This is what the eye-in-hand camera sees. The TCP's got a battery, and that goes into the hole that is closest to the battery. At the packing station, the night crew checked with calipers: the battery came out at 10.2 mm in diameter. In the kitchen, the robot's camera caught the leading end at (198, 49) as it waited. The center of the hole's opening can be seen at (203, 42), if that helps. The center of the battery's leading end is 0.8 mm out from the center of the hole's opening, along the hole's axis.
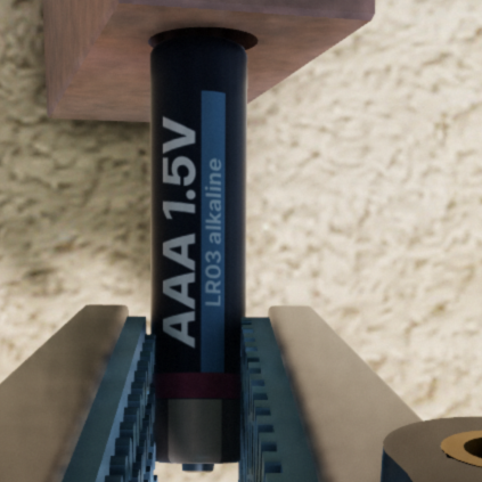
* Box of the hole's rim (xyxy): [148, 26, 257, 55]
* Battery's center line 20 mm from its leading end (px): (198, 243)
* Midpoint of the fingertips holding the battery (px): (198, 420)
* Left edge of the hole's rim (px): (147, 42)
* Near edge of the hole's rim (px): (203, 26)
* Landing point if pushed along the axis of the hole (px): (198, 41)
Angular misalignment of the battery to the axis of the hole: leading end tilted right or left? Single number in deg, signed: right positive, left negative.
1
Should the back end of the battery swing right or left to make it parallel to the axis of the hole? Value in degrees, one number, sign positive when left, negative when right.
-1
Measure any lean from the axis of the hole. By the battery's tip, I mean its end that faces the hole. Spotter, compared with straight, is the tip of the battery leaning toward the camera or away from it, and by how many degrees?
Away from the camera, 6°
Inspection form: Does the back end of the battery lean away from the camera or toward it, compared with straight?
The back end leans 6° toward the camera.
